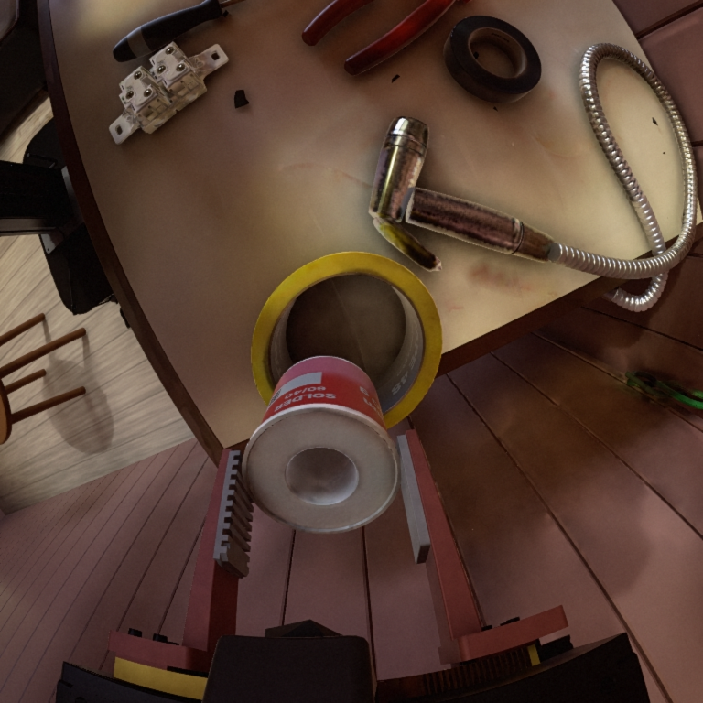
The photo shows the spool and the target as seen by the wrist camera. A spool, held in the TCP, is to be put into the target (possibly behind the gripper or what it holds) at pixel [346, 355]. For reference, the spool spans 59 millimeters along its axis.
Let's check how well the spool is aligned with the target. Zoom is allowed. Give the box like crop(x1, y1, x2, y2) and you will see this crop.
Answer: crop(140, 170, 530, 560)
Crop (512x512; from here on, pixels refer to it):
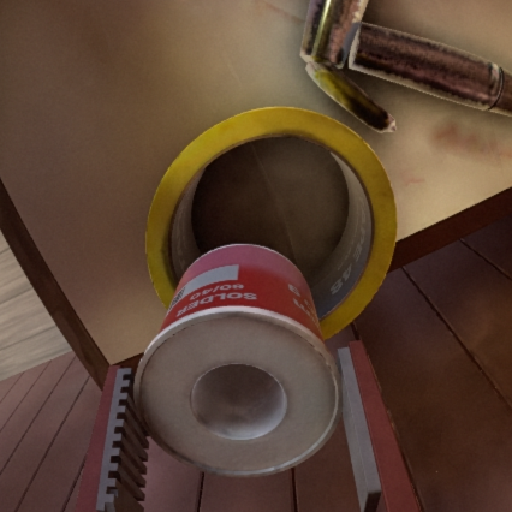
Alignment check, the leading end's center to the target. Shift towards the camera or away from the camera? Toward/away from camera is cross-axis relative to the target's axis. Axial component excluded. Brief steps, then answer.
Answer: Leading end at [243, 309], target at [271, 243]
Gap along the axis ≈ 11.9 mm
Pushed straight in, it lands at [244, 296]
Its miss has a component of 54.6 px away from the camera
Scale that way ≈ 2.41 px/mm
Offset = 54.6 / 2.41 = 22.7 mm
So: Towards
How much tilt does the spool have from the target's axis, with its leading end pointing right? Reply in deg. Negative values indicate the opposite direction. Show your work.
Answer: Leading end at [243, 309]
50 mm back along its center line: [239, 387]
If it were straight, that would be at [235, 386]
The difference has a component of 3.7 px right
At about 3.64 px/mm, that's 3.7 / 3.64 = 1.0 mm
Its rear end leans asin(1.0 / 50) = 1° that way, so its leading end points left
So: -1
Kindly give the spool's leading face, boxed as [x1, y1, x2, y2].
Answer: [175, 243, 311, 367]
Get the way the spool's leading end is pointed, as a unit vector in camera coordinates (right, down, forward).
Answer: [-0.04, -0.29, 0.96]
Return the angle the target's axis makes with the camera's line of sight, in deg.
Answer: 17°
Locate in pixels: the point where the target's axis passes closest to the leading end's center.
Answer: [272, 253]
